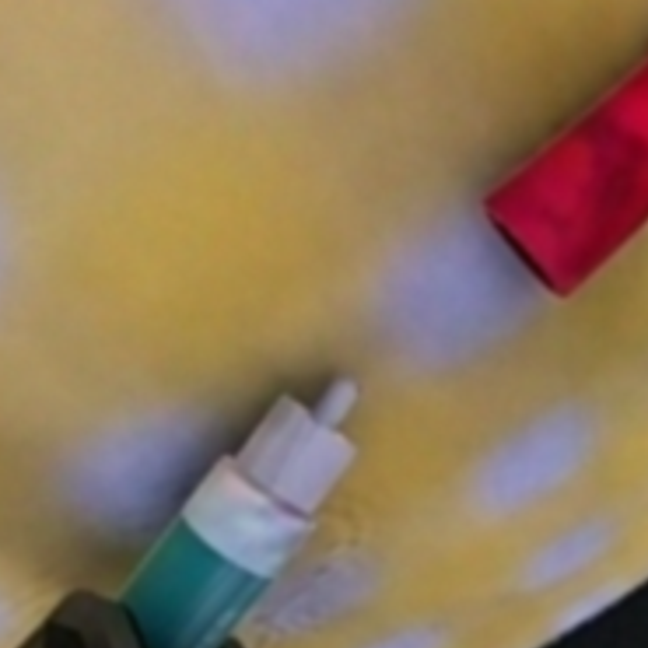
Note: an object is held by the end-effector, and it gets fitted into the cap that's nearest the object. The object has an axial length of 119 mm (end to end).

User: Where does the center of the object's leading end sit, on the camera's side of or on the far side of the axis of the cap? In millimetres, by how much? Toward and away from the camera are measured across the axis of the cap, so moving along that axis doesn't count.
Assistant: Unclear from this view: probably between 7.0 mm to the camera's side and 15.0 mm to the far side. I'd look again from closer, or from another side.
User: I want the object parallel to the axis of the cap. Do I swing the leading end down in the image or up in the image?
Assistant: Down
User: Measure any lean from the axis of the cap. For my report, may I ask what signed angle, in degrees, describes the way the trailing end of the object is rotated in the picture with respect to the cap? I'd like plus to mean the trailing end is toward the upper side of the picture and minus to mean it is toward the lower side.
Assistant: -14.4°
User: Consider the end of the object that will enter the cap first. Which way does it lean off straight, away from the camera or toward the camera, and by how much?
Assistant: Away from the camera, 13.3°
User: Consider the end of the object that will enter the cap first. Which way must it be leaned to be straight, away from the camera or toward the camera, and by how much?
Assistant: Toward the camera, 13.3°
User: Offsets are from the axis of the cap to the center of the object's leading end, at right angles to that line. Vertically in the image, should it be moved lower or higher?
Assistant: Lower
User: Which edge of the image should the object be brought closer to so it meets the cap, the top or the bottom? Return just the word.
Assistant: bottom
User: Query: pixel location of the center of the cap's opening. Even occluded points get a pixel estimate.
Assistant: (521, 251)
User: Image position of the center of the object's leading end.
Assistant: (354, 377)
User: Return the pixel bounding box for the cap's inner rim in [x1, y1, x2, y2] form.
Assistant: [485, 209, 556, 292]
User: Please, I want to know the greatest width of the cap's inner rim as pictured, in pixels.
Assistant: 108 px
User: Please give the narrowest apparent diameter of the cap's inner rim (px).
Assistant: 9 px
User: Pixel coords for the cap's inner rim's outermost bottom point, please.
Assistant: (556, 293)
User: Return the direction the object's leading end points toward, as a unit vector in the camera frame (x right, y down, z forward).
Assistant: [0.59, -0.81, -0.01]
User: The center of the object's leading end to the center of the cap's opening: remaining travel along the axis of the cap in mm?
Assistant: 27.0 mm
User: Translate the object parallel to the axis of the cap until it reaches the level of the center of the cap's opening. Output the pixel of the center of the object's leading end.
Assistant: (512, 240)
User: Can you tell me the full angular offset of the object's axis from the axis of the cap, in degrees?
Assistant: 19.5 deg
